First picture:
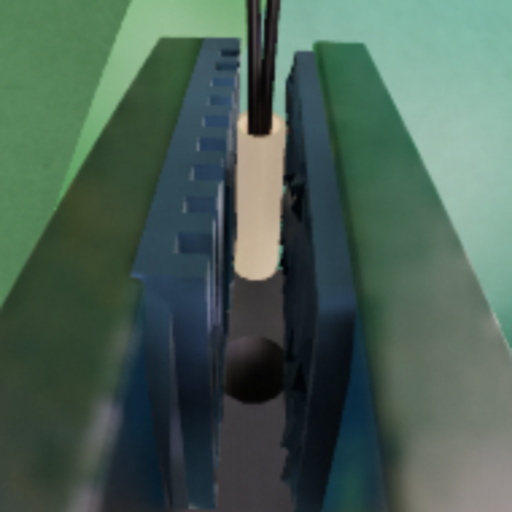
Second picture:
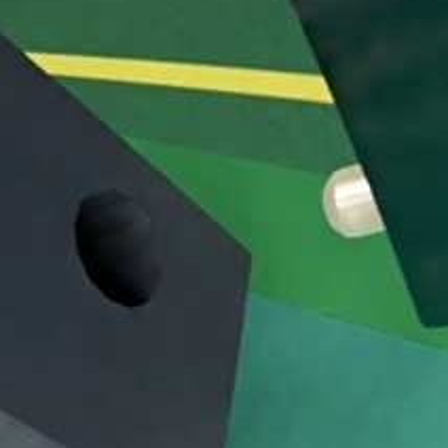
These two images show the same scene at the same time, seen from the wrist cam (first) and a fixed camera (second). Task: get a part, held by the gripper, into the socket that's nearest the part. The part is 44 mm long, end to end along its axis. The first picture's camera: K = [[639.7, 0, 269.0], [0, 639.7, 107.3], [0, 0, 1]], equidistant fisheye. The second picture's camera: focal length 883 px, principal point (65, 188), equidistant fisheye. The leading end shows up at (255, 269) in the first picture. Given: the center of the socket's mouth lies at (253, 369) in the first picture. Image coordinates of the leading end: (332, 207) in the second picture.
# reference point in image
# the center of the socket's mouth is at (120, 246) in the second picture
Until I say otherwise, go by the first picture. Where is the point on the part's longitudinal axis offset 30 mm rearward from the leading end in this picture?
(261, 66)
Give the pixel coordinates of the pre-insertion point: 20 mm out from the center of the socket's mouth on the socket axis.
(254, 298)
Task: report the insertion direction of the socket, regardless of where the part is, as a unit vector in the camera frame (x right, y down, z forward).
[-0.03, 0.77, 0.64]
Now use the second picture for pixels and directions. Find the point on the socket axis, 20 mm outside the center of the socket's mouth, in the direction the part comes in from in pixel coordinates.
(302, 177)
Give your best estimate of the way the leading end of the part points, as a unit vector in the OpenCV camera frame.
[-0.76, 0.24, 0.60]
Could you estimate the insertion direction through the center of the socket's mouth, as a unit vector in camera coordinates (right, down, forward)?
[-0.68, 0.31, 0.66]
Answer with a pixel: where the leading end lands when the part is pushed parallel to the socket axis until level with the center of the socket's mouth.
(151, 270)
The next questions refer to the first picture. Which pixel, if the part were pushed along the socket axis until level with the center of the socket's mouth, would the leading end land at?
(253, 344)
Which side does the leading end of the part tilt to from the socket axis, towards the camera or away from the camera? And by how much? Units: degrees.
towards, 7°
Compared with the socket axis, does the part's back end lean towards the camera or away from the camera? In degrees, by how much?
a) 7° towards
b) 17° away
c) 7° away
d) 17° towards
c
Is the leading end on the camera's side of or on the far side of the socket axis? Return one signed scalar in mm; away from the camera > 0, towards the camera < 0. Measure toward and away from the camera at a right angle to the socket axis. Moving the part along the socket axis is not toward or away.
+4
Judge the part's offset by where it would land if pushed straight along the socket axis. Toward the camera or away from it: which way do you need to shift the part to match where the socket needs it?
Toward
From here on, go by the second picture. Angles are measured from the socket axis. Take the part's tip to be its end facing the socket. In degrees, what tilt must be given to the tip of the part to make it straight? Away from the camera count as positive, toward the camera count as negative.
+5°
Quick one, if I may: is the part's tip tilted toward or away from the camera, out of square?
Toward
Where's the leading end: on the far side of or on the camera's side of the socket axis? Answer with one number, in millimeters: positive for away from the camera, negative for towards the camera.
+3
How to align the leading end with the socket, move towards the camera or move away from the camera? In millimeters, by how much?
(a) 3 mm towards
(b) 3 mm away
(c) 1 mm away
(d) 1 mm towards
a
